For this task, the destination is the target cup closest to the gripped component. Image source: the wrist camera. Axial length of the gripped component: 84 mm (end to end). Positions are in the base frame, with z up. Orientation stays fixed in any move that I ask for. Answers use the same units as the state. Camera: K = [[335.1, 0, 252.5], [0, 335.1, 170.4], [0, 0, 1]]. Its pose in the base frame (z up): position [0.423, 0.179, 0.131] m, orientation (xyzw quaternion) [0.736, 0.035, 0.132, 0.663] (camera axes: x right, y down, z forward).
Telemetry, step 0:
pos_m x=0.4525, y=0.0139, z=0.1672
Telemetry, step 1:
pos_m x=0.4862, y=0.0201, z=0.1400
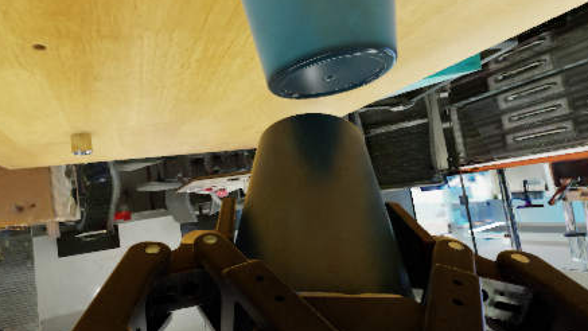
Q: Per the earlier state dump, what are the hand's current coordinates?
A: x=0.4862, y=0.0201, z=0.1400
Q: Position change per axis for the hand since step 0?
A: x=0.0337, y=0.0062, z=-0.0272
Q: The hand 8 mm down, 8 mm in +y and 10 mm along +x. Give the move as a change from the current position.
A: x=0.0100, y=0.0080, z=-0.0080
